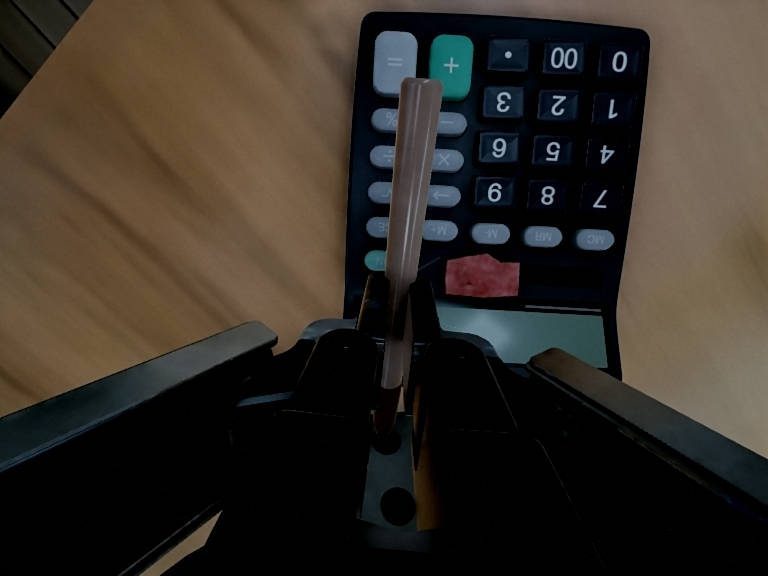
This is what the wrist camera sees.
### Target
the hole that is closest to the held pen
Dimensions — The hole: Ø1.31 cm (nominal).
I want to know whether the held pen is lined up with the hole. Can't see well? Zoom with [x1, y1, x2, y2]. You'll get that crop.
[310, 360, 420, 470]
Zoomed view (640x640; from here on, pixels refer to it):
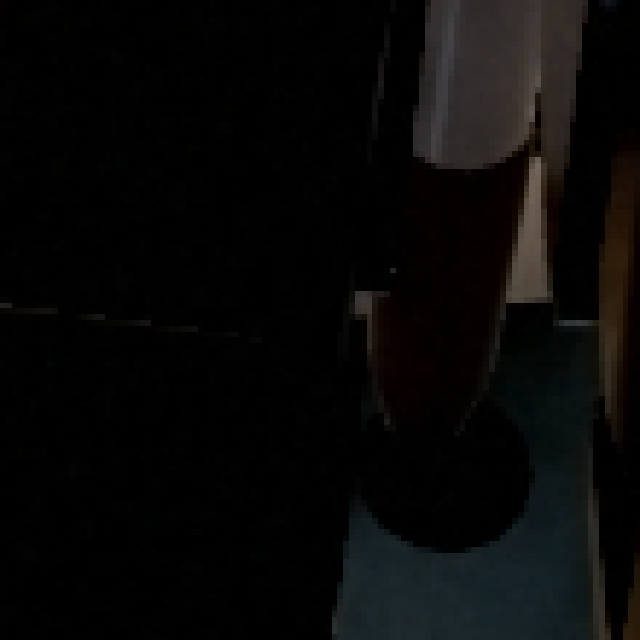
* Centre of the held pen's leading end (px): (420, 444)
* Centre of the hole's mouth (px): (443, 467)
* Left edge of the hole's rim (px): (355, 453)
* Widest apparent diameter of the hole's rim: 179 px
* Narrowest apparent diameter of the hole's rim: 159 px
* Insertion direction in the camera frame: [-0.08, 0.85, 0.52]
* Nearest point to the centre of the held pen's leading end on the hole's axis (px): (446, 448)
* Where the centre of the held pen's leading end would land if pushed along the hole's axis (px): (418, 462)
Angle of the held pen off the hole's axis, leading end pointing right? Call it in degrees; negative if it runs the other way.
+0.2
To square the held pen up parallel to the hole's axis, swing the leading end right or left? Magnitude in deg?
Left, 0.2°
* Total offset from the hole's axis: 2 mm
